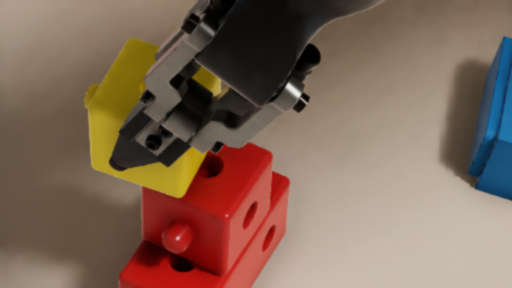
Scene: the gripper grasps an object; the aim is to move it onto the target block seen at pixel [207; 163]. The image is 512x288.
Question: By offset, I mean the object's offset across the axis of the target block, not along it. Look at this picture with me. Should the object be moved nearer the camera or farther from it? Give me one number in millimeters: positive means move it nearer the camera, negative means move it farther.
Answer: +5 mm
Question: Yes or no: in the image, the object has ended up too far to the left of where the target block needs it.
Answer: Yes
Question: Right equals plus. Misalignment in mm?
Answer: -18 mm
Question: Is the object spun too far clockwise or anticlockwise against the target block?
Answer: anticlockwise
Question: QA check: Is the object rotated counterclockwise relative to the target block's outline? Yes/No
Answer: Yes
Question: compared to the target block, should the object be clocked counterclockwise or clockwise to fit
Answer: clockwise
